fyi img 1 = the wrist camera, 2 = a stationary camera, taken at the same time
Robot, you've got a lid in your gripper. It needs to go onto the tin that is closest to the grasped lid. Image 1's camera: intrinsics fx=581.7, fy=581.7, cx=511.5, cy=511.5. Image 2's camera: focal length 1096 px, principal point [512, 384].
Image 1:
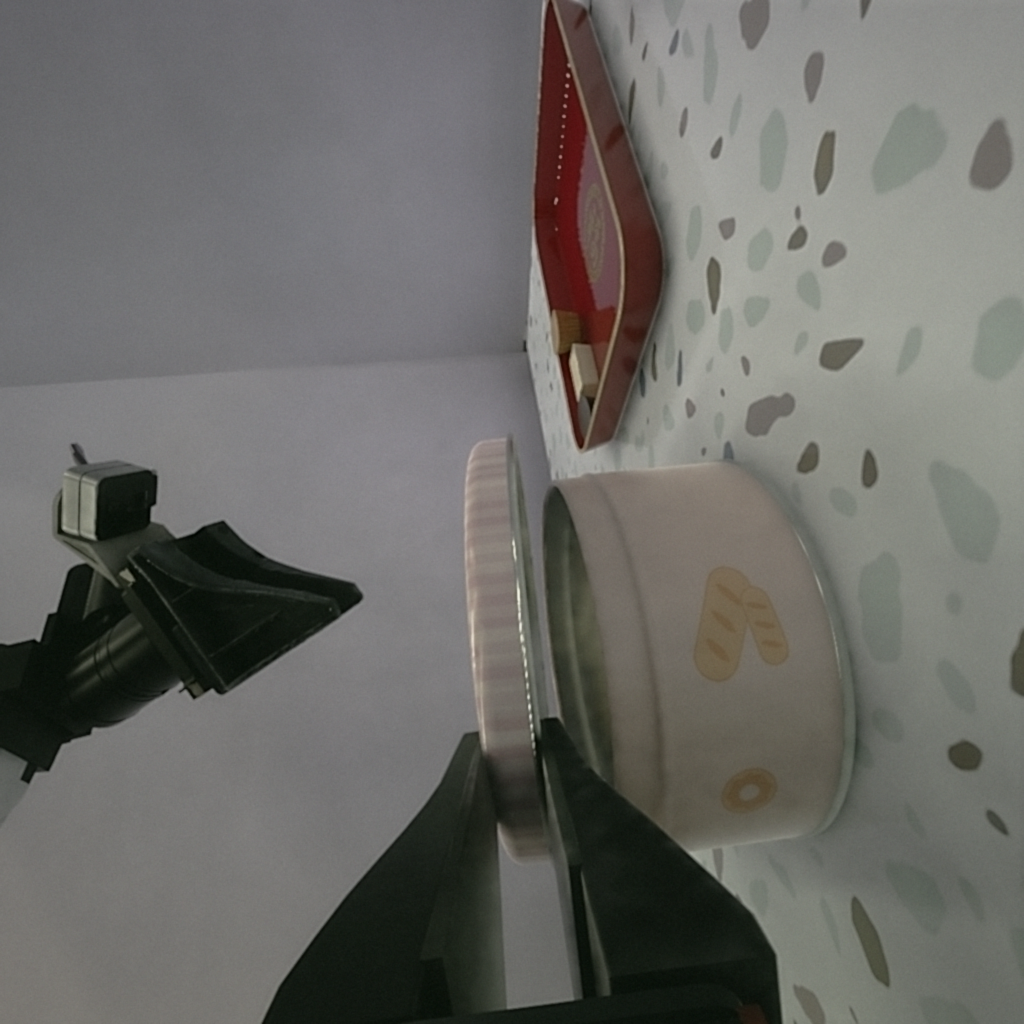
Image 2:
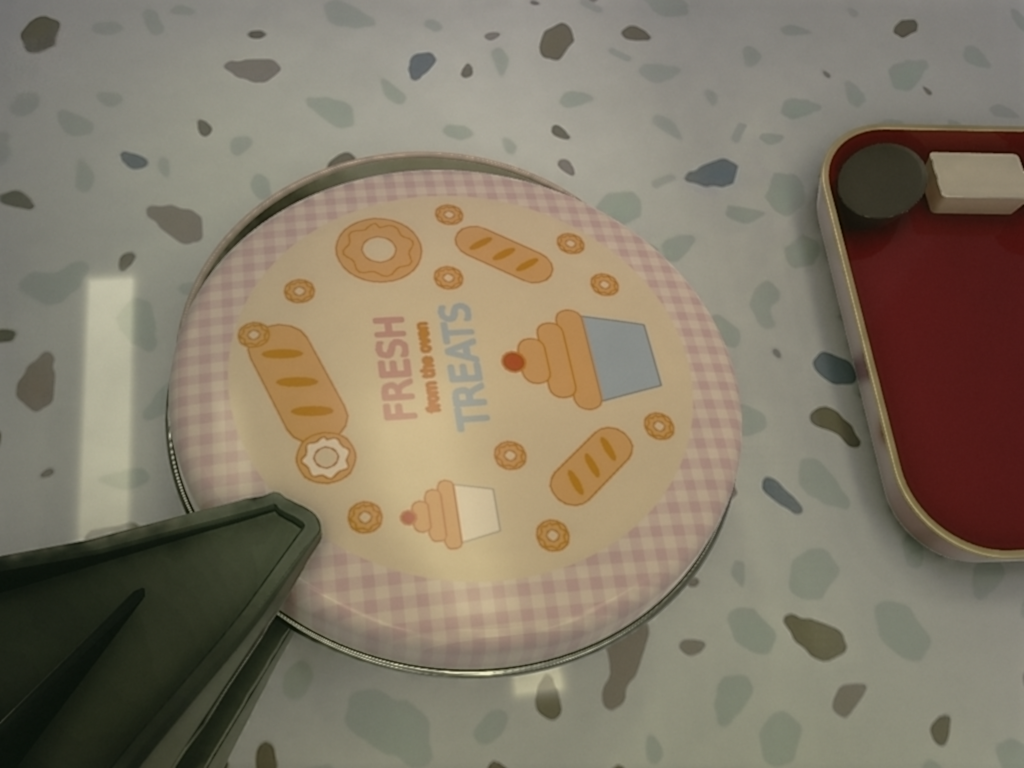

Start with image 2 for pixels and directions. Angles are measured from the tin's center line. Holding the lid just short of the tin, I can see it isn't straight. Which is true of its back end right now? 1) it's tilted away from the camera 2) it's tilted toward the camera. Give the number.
1

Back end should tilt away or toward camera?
toward

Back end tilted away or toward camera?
away

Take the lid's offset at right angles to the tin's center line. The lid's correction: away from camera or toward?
Away from the camera.

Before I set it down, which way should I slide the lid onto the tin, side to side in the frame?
Left

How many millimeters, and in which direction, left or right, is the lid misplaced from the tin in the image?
8 mm, right
